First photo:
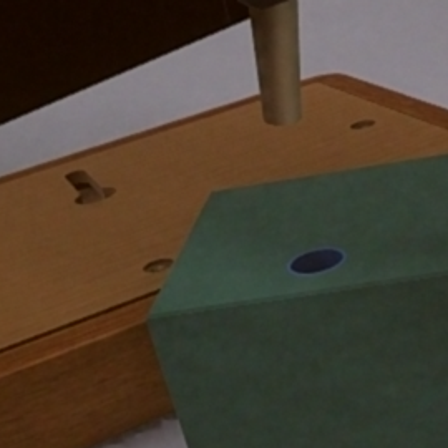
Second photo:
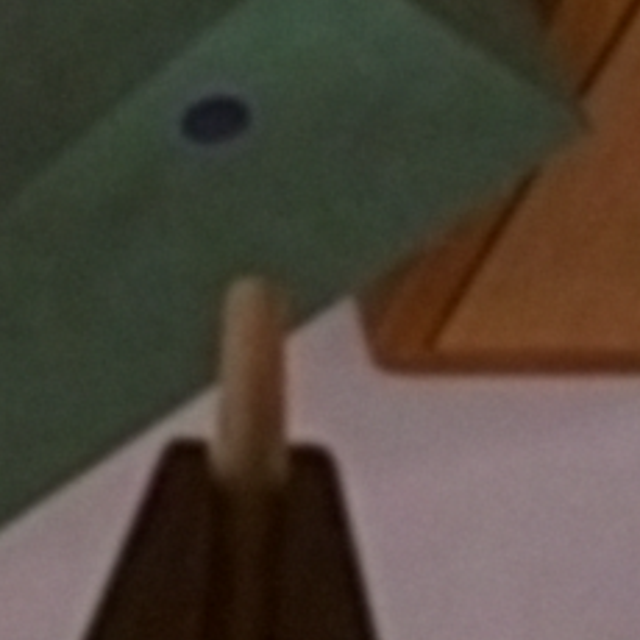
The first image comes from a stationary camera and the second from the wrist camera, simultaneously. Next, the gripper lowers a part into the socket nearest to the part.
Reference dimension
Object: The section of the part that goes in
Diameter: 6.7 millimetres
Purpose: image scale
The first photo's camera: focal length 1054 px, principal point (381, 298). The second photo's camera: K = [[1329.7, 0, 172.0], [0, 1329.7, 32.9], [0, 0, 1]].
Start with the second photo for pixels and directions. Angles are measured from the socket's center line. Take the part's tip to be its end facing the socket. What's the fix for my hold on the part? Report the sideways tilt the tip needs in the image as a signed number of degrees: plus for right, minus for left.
-12°
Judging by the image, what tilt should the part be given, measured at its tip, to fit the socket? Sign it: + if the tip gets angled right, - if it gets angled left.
-12°
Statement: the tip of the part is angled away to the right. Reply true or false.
true
